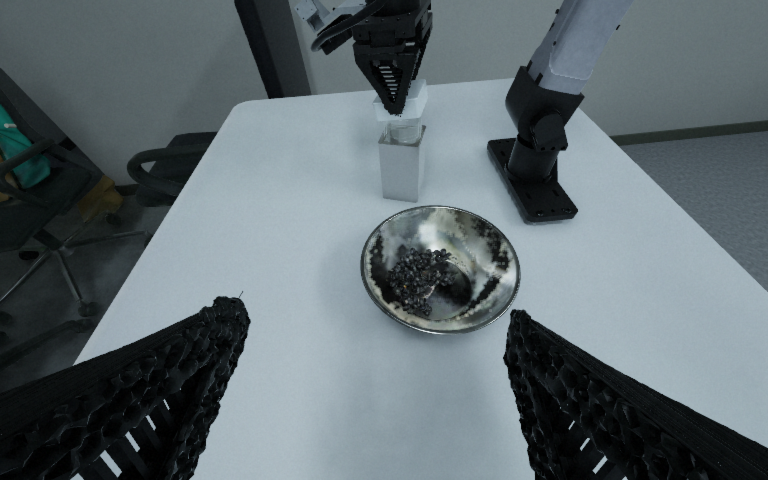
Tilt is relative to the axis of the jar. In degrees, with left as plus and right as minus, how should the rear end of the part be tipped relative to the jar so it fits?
-9°

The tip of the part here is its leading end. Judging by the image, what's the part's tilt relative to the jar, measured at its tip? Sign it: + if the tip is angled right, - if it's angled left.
9°

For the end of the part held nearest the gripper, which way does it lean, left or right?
left

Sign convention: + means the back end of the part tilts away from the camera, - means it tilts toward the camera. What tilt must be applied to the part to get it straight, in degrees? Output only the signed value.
-3
